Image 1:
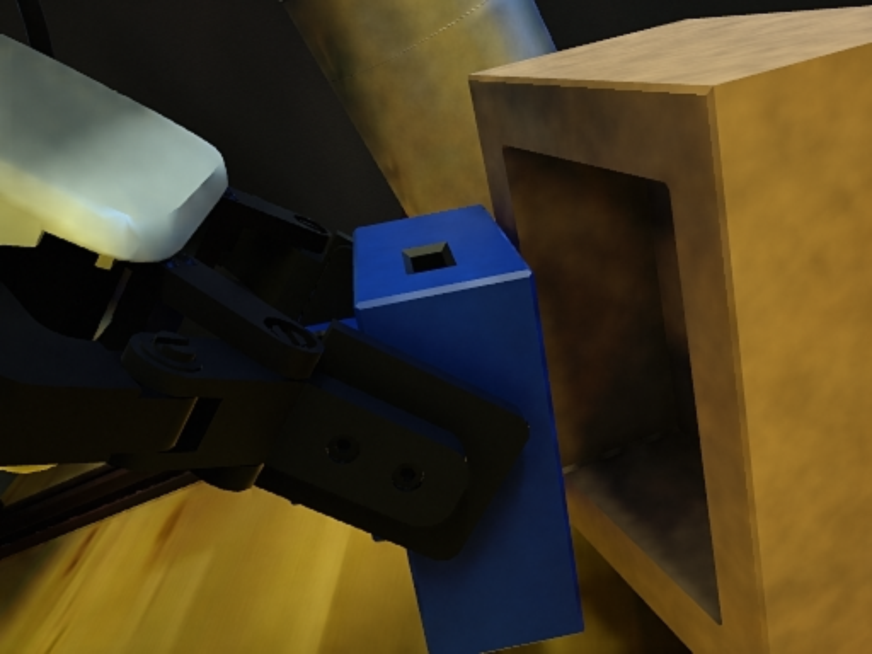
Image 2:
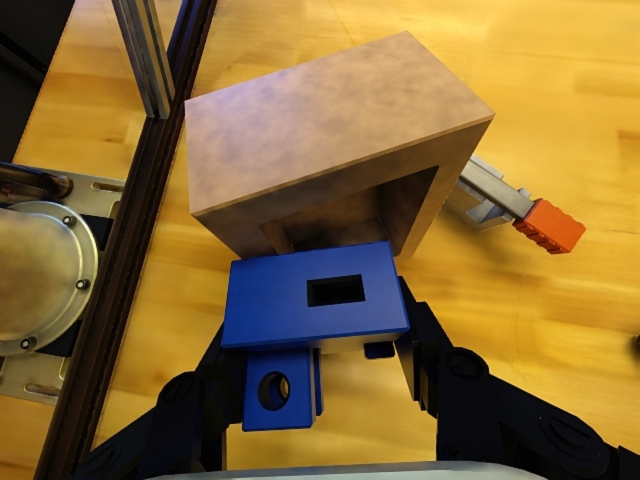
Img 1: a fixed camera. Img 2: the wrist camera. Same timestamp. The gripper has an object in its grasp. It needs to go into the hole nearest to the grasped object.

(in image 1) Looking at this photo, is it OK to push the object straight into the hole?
No. Tilt the object's back end 8 degrees toward the bottom of the picture and 10 degrees nearer to the camera, pivoting on its leading end. Shift the object 2 mm toward the top of the picture and 24 mm nearer to the camera. Then push it straight in.

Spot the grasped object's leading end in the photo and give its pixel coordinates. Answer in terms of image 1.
(530, 401)

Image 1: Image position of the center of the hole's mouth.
(601, 364)

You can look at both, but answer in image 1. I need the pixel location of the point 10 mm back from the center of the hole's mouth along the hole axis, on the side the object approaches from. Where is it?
(556, 380)

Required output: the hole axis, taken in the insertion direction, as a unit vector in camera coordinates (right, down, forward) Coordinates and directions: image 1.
[0.93, -0.30, 0.22]

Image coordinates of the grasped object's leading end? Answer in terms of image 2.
(321, 282)

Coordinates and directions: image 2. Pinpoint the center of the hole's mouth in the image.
(350, 245)

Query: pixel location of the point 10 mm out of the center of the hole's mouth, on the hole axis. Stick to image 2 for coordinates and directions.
(358, 262)

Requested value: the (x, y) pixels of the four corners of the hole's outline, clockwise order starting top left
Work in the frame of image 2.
(256, 225), (440, 164), (399, 255), (303, 288)

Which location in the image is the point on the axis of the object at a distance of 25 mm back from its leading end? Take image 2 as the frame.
(325, 332)

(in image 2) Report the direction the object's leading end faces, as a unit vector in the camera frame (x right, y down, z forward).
[-0.07, -0.87, 0.49]

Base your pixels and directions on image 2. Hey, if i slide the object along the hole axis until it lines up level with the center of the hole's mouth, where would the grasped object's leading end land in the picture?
(316, 266)

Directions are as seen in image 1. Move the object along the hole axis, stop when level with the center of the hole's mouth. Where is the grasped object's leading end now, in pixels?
(567, 388)

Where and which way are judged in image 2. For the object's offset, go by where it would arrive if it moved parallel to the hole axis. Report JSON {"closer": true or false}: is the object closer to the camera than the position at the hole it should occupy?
{"closer": false}

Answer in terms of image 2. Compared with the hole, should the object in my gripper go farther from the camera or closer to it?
It should go closer to the camera.

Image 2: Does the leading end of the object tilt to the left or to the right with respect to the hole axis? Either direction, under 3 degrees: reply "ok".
right

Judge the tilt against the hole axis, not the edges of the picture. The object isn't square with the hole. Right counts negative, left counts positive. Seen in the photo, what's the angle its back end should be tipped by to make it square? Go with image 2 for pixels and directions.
-13°
